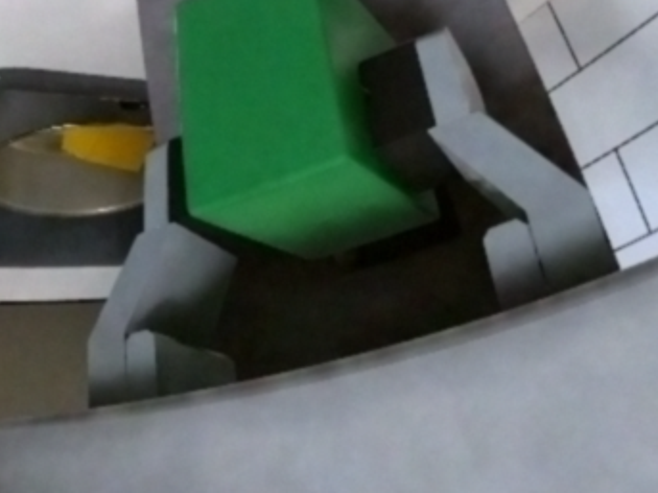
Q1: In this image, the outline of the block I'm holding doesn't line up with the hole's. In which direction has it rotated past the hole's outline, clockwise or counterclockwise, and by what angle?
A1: Clockwise, 3°.

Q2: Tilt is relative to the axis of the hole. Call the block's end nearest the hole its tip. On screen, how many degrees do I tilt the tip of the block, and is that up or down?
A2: 2°, up

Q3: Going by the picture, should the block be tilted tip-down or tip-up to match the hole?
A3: tip-up

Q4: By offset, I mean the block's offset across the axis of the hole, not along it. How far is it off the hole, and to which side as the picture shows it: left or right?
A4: 1 mm to the right

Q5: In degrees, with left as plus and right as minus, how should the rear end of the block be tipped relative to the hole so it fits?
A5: -10°

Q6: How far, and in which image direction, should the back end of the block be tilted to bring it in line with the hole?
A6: 10° to the right

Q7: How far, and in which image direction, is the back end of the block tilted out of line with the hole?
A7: 10° to the left
